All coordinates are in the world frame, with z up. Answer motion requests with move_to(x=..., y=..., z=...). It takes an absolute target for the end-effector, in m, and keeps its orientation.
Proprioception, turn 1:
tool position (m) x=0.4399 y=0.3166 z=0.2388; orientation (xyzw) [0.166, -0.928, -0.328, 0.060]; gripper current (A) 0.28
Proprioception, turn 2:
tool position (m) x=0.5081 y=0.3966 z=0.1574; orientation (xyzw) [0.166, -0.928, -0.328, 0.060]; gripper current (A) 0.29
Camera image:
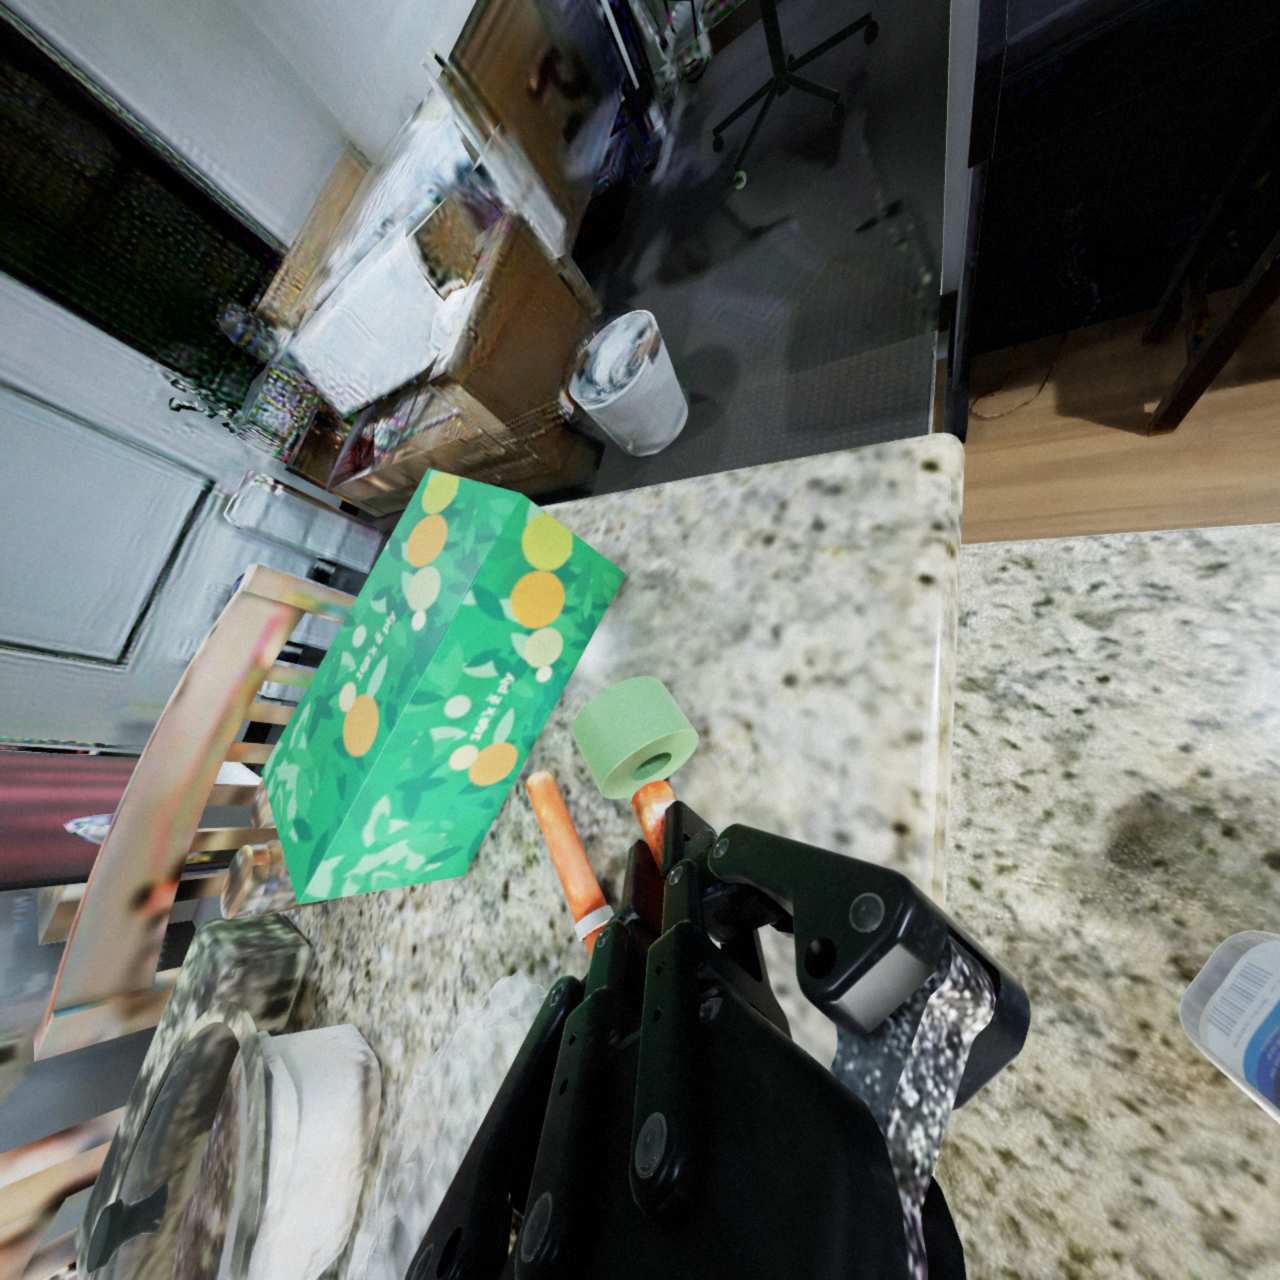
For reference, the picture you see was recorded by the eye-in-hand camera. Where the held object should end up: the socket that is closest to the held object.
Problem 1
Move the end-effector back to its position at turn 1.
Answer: move_to(x=0.4399, y=0.3166, z=0.2388)

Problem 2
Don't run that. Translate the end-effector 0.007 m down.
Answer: move_to(x=0.5081, y=0.3966, z=0.1504)
